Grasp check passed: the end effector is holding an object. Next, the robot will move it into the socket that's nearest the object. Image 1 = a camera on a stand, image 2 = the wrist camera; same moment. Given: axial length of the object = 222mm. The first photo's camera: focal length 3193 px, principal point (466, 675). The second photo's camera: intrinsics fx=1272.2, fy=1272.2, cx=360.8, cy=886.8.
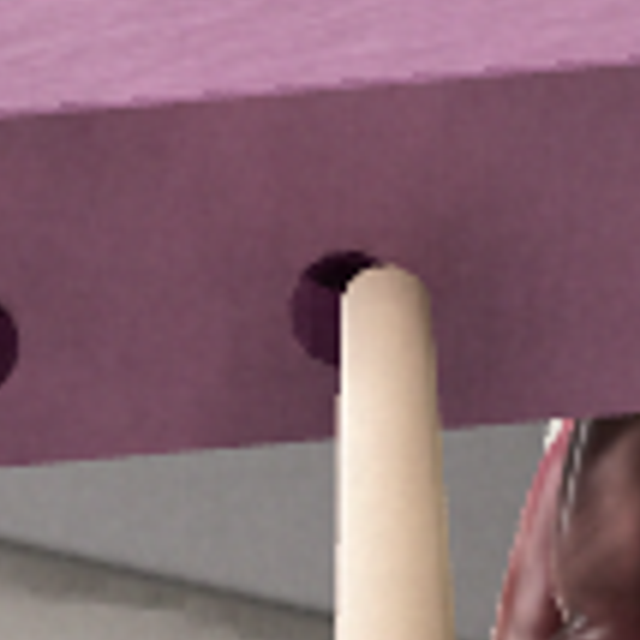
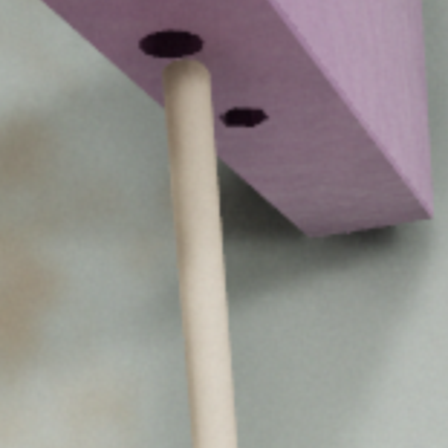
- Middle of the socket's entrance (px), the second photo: (171, 44)
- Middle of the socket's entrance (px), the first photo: (347, 310)
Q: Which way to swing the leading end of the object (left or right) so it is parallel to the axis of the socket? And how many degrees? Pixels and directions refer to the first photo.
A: Left, 1°
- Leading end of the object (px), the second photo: (184, 67)
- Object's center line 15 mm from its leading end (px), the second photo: (202, 249)
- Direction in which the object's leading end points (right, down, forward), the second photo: [-0.08, -0.98, -0.19]
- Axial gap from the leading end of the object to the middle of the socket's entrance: 1.2 mm
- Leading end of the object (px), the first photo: (386, 306)
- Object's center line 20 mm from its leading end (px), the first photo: (392, 443)
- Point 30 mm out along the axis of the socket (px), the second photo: (205, 407)
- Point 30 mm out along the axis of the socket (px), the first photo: (358, 536)
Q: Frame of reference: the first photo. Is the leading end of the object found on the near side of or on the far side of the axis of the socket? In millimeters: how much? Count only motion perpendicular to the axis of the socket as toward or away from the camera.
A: Near side, 0.4 mm
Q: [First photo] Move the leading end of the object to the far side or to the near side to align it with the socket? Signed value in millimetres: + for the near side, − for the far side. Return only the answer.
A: -0.4
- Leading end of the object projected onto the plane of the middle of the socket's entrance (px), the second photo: (183, 52)
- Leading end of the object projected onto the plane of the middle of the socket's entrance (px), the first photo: (385, 299)
